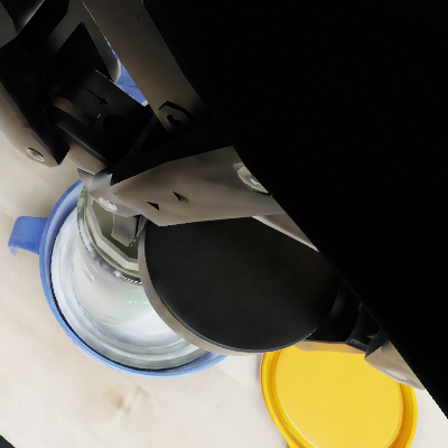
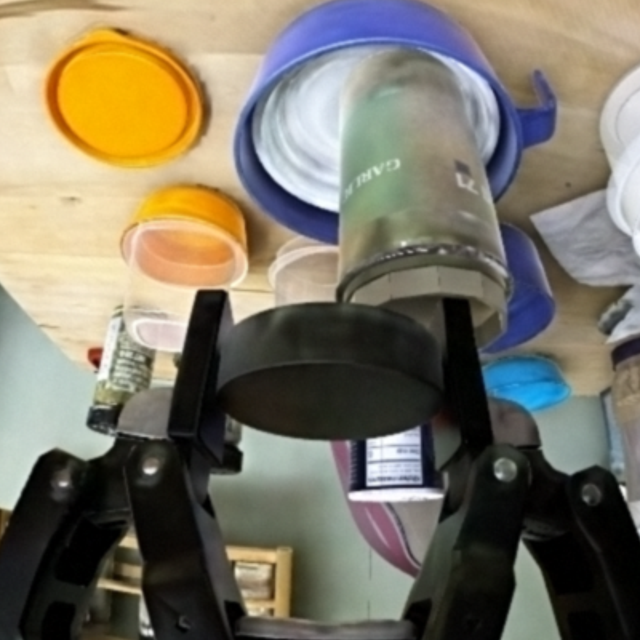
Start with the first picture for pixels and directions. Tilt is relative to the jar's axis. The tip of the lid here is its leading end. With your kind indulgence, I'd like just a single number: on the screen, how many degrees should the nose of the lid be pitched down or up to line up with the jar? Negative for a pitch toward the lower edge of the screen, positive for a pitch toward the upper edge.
-3°
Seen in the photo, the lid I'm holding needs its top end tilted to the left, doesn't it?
No
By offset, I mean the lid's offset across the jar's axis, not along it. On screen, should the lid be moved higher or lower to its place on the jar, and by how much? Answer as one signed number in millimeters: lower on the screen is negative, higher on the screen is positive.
+23 mm
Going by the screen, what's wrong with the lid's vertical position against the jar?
It's low
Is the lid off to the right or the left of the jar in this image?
The right
